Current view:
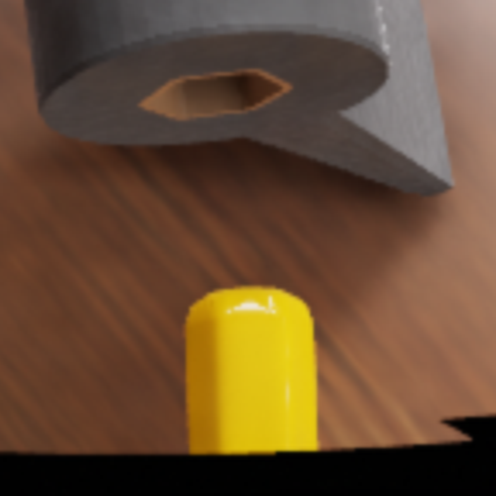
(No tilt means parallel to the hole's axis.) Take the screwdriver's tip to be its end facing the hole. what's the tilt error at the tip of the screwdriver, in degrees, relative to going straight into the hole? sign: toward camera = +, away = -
-3°
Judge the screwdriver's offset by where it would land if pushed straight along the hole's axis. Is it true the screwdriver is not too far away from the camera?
Yes
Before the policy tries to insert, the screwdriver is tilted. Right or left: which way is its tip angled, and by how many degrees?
Right, 6 degrees
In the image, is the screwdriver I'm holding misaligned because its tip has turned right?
Yes
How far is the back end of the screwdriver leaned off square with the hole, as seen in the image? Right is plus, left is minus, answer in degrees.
-6°
